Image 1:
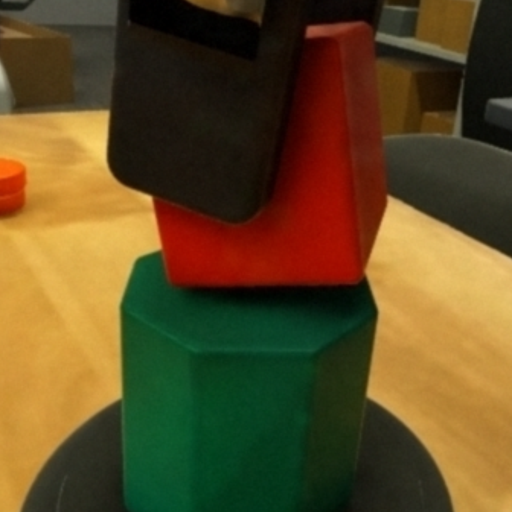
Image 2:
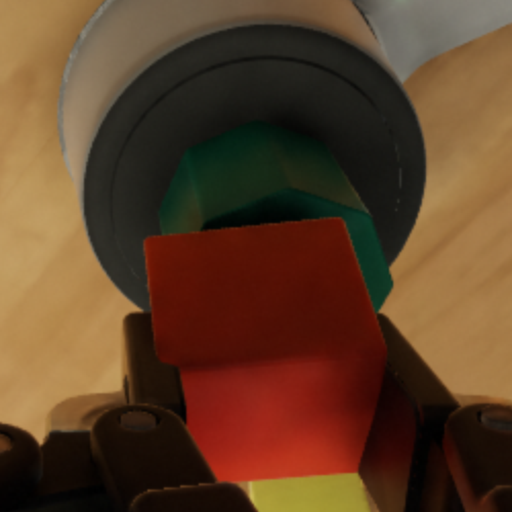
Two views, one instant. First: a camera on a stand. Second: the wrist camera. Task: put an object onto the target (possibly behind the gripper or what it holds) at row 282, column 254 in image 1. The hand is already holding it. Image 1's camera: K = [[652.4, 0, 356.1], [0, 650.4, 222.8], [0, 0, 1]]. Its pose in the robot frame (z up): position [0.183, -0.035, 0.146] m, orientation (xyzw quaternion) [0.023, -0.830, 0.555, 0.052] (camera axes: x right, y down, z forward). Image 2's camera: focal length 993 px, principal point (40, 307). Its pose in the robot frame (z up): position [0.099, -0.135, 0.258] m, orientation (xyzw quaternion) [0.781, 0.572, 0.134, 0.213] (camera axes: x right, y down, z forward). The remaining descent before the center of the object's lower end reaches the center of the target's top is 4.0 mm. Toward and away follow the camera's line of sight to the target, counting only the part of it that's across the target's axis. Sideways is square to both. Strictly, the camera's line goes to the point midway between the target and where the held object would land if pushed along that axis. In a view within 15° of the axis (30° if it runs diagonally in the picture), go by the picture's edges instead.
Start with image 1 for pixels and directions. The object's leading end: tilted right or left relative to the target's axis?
right

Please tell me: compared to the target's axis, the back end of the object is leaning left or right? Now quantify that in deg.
12° left

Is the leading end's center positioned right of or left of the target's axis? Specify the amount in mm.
5.3 mm right

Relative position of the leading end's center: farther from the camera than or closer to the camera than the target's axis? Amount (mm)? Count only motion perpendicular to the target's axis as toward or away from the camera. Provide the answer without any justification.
6.3 mm farther

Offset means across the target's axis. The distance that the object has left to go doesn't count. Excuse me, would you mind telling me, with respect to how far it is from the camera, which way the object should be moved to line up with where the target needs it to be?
Nearer the camera

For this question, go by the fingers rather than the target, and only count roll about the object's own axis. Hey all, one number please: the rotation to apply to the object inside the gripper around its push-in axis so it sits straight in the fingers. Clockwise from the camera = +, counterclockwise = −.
7°

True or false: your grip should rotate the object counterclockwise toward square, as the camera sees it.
False

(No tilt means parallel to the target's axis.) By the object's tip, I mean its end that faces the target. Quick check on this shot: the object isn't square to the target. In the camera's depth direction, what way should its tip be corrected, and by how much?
Away from the camera, 4°

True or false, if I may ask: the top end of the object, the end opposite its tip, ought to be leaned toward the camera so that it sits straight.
True

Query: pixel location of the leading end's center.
(291, 243)

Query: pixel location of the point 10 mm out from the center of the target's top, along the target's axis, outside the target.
(258, 223)

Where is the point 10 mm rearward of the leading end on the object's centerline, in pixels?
(282, 185)

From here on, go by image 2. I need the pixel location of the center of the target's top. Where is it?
(281, 290)

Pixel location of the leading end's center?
(243, 287)

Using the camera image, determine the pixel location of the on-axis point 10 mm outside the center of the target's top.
(292, 317)

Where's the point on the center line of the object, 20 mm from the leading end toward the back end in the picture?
(259, 367)

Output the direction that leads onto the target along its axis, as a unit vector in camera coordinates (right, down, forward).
[0.04, -0.49, 0.87]

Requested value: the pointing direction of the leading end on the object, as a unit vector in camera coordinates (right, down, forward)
[0.02, -0.66, 0.75]

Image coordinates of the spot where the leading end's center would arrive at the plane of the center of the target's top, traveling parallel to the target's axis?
(239, 277)

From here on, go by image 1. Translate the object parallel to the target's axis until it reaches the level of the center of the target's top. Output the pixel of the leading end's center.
(289, 266)

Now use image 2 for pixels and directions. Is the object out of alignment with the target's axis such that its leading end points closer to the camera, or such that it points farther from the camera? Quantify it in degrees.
12° closer

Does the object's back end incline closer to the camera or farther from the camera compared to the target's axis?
farther

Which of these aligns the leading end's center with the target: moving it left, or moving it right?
right

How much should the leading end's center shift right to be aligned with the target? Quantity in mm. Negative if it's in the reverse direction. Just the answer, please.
+6.3
